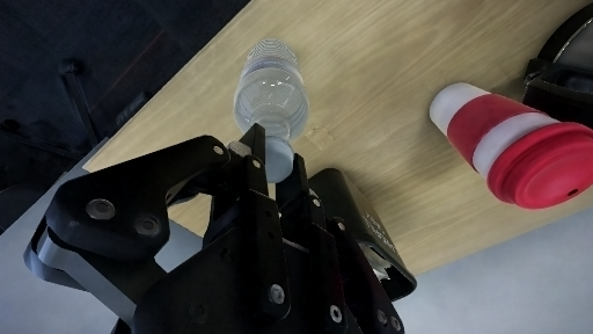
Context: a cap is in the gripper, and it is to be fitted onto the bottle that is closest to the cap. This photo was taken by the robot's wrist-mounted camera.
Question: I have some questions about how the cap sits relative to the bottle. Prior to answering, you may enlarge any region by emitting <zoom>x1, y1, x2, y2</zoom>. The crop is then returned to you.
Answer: <zoom>210, 60, 330, 180</zoom>
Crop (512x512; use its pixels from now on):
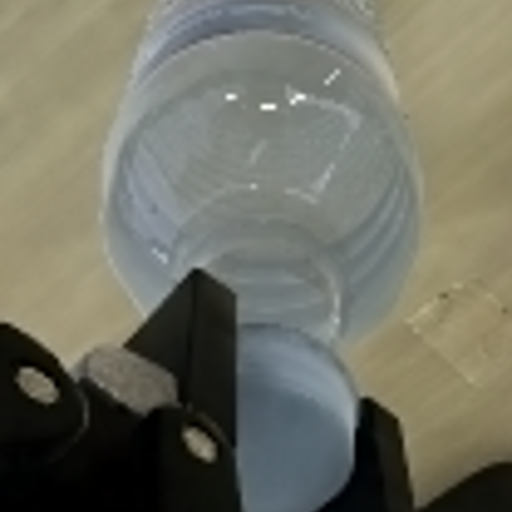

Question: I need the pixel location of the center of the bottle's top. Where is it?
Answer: (262, 316)

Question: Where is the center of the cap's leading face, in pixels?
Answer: (261, 406)

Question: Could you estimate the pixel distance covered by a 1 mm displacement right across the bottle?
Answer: 6.0

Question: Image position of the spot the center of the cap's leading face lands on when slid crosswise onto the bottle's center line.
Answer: (260, 404)

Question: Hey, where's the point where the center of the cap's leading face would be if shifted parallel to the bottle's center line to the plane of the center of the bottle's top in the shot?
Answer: (262, 318)

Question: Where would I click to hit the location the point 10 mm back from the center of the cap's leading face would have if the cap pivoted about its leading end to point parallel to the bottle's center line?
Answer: (260, 447)

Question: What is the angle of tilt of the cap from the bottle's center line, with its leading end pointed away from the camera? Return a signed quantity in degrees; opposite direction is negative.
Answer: -4
